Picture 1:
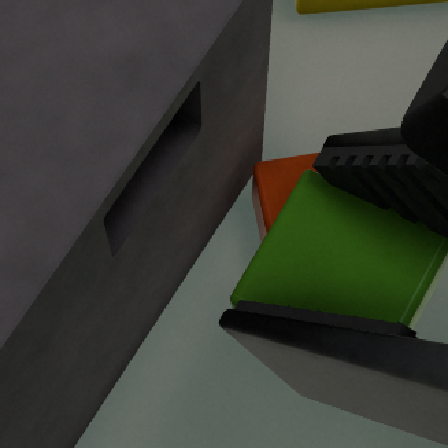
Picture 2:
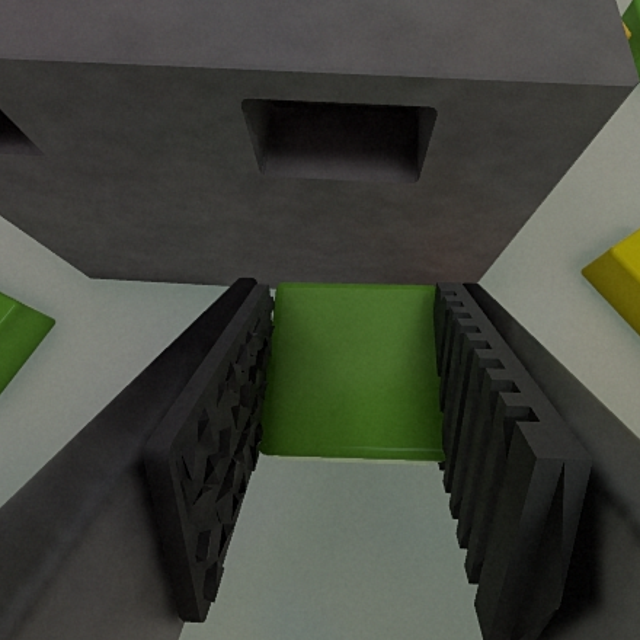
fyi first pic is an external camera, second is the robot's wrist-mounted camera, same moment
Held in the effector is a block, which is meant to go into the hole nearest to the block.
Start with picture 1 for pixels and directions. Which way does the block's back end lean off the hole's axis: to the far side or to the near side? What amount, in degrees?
near side, 2.7 degrees

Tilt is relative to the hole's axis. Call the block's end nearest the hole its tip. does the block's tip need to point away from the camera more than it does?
no

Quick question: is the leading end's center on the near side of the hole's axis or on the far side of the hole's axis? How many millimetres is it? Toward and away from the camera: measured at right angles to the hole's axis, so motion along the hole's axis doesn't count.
far side, 20 mm

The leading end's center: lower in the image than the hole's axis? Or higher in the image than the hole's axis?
lower

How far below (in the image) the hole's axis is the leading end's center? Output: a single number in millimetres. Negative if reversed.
+3

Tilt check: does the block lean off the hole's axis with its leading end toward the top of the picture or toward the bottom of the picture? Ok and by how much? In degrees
down, 2.8 degrees

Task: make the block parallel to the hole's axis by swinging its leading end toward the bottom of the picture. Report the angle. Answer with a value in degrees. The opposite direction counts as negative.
-2.8

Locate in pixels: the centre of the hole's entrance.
(155, 170)

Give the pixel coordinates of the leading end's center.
(268, 248)

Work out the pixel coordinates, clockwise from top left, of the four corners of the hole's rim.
(200, 78), (202, 128), (112, 259), (102, 218)

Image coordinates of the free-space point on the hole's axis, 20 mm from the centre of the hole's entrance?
(258, 226)

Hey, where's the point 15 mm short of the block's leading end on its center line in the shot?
(342, 285)

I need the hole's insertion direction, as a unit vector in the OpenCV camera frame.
[-0.84, -0.48, 0.26]

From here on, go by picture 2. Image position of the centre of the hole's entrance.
(338, 146)

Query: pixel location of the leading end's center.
(356, 300)

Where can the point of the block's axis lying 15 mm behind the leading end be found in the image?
(354, 377)

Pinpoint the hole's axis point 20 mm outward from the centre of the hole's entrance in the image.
(330, 251)

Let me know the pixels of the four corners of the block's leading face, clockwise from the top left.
(275, 279), (440, 282), (423, 318), (288, 315)

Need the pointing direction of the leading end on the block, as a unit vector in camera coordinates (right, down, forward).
[0.03, -0.91, 0.42]

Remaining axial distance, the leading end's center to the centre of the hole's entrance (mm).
20 mm

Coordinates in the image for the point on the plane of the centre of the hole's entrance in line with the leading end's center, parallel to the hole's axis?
(360, 213)

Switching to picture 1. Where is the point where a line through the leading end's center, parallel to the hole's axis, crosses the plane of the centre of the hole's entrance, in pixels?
(174, 197)
